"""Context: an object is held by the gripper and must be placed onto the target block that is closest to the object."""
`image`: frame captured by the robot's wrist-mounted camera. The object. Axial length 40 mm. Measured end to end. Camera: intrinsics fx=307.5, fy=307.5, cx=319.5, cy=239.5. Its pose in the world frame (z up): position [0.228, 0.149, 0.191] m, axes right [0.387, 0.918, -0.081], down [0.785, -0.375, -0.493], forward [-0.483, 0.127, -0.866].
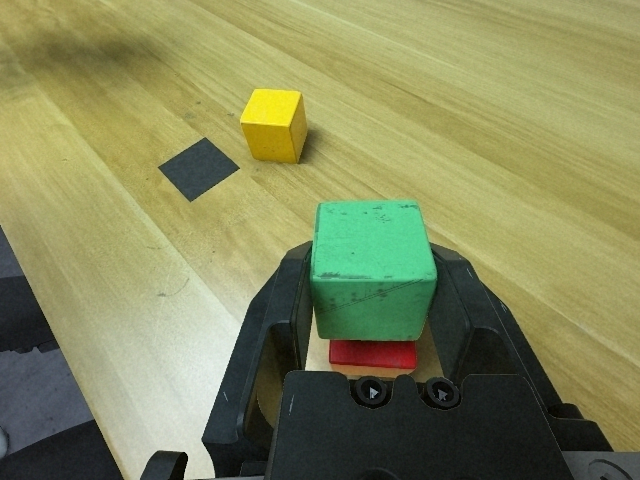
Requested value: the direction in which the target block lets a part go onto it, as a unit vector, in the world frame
[0.00, 0.00, -1.00]
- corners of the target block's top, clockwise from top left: (332, 281), (411, 284), (418, 369), (327, 363)
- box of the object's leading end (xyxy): [317, 264, 419, 342]
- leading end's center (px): (365, 299)
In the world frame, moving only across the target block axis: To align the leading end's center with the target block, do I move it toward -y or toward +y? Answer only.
+y
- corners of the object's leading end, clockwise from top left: (322, 265), (405, 264), (419, 342), (317, 340)
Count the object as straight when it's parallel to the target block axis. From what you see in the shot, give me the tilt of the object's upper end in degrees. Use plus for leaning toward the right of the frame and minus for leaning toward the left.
-4°
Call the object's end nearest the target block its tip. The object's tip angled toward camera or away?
toward
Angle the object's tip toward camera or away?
away
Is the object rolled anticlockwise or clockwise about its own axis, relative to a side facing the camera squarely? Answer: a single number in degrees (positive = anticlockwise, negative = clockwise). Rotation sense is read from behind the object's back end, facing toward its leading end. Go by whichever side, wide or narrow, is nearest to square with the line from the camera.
+6
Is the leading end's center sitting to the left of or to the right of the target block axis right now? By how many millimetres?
5 mm left
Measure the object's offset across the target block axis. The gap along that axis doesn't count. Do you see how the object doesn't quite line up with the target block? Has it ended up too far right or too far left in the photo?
It's ended up too far left.
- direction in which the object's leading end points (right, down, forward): [0.07, 0.71, 0.70]
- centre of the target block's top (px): (371, 321)
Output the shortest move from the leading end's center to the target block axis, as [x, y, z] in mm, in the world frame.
[6.5, 1.0, 0.0]
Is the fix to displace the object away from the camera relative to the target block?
No
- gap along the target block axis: 17 mm
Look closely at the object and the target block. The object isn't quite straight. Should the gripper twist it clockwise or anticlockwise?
clockwise
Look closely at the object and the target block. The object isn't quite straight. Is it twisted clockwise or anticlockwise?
anticlockwise
